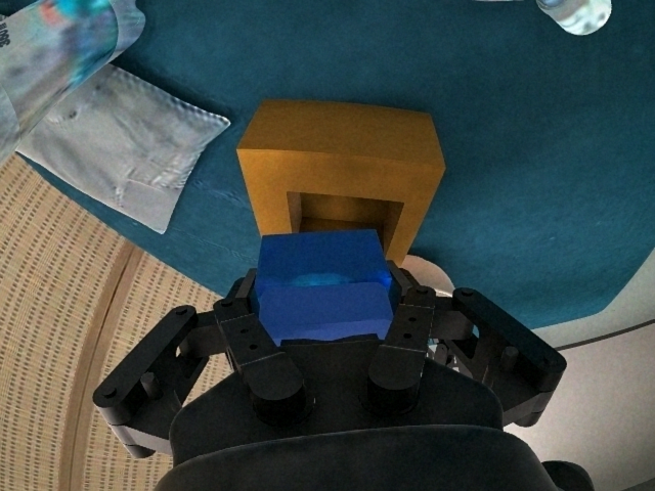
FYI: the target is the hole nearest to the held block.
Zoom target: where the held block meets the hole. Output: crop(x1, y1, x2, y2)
crop(190, 110, 480, 400)
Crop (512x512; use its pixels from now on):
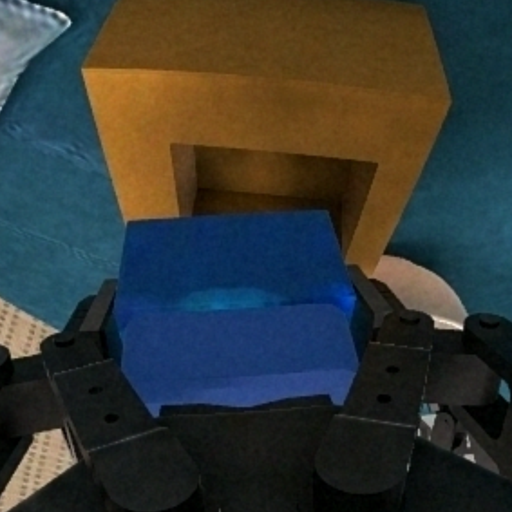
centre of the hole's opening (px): (268, 213)
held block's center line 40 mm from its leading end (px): (238, 384)
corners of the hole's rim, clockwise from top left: (169, 142), (379, 162), (341, 267), (184, 251)
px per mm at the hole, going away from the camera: 1.6
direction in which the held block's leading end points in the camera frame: [-0.07, -0.64, 0.77]
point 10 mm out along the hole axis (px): (266, 236)
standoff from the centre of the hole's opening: 28.5 mm
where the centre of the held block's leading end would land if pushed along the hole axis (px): (239, 220)
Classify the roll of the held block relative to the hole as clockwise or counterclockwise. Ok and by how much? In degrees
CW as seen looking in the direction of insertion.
counterclockwise, 2°
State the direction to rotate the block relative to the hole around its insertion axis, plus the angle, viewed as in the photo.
clockwise, 2°
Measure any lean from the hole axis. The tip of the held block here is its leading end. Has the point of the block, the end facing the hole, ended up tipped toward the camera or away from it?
Away from it
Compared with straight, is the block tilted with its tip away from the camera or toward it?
It's tilted with its tip away from the camera.
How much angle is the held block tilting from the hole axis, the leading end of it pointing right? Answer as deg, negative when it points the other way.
-9
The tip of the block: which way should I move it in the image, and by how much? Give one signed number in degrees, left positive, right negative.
-9°
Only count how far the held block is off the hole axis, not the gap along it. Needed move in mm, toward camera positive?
6.2 mm
